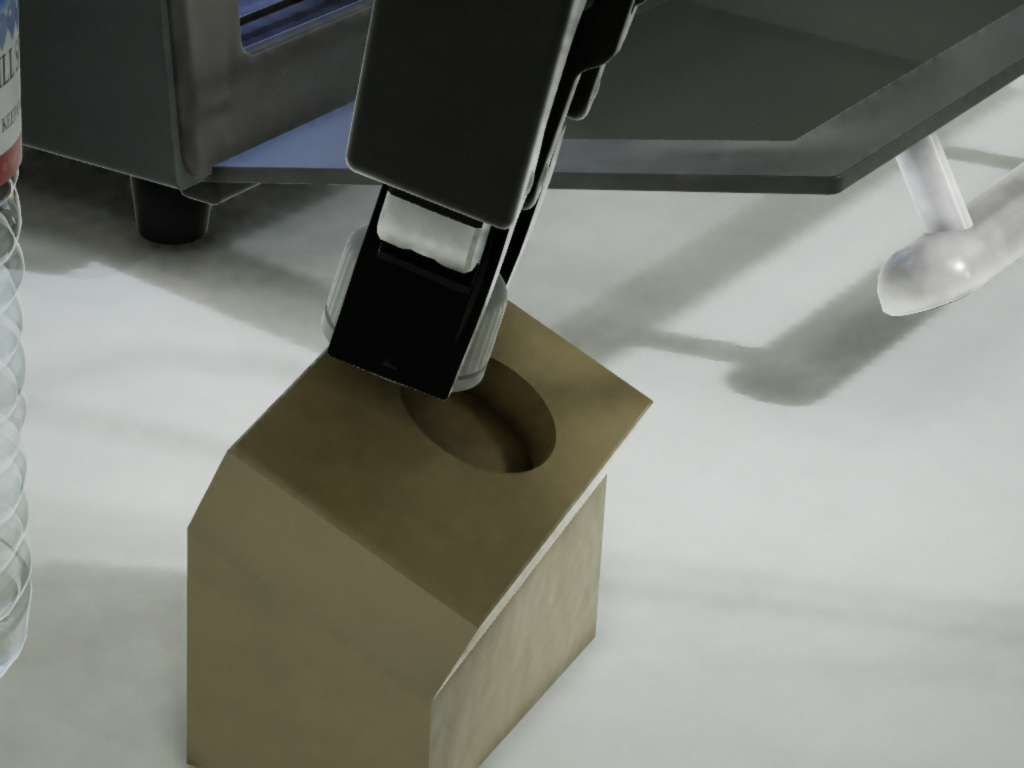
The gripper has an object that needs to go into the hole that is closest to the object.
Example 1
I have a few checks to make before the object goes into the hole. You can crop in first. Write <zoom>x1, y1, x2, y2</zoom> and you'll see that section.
<zoom>70, 80, 700, 710</zoom>
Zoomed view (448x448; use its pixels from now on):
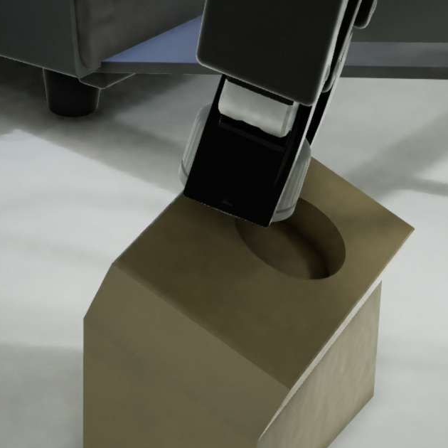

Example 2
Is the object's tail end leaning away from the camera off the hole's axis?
Yes

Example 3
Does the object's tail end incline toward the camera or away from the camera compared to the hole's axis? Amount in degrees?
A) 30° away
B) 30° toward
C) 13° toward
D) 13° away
D

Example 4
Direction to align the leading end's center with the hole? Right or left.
Right
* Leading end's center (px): (236, 189)
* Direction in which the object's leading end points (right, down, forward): [-0.31, 0.83, 0.46]
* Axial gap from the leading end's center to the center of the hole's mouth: 9 mm
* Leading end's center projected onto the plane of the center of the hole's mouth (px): (223, 213)
